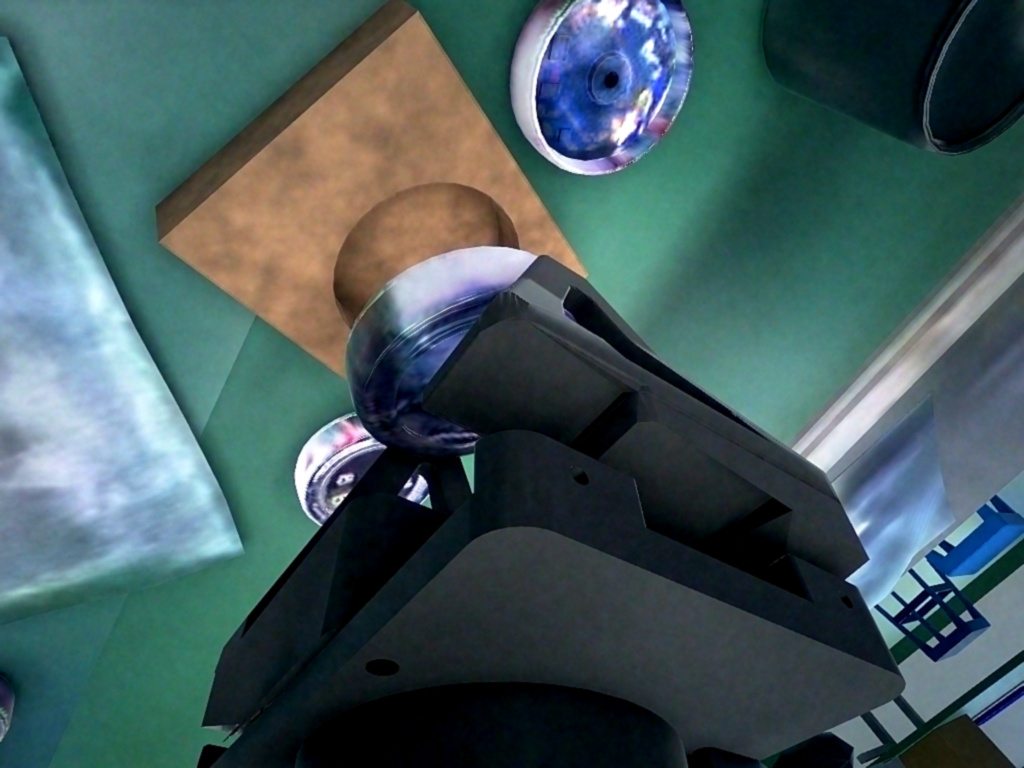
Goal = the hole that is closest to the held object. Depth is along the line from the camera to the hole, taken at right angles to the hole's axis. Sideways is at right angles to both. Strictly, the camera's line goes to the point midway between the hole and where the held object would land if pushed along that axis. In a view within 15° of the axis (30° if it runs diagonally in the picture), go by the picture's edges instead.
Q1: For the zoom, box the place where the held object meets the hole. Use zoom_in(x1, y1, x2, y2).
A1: zoom_in(110, 0, 740, 630)
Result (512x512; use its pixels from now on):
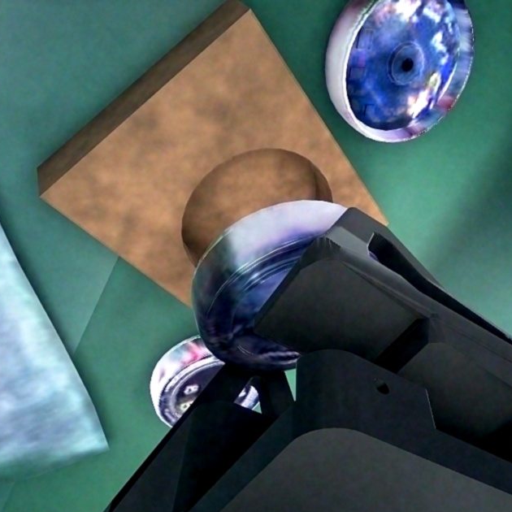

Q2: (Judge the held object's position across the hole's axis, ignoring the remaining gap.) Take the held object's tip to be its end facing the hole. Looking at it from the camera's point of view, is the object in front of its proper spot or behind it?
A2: front

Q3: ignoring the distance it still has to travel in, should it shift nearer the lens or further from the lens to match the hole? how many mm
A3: further from the lens, 17.3 mm

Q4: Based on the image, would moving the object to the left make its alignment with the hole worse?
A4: Yes

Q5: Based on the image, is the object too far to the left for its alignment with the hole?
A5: Yes

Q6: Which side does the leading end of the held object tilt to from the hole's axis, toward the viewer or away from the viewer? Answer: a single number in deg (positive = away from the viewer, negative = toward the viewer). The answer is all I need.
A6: -6

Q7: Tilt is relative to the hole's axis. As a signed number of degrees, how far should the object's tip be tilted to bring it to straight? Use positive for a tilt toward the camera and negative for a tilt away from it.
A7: -6°
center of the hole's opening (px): [261, 224]
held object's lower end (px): [287, 275]
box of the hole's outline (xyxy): [182, 148, 332, 289]
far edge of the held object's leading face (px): [319, 321]
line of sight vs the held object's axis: 49°
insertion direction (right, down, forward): [-0.41, -0.61, 0.68]
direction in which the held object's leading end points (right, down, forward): [-0.32, -0.74, 0.59]

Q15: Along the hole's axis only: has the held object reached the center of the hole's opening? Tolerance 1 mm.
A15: no
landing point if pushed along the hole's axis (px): [237, 197]
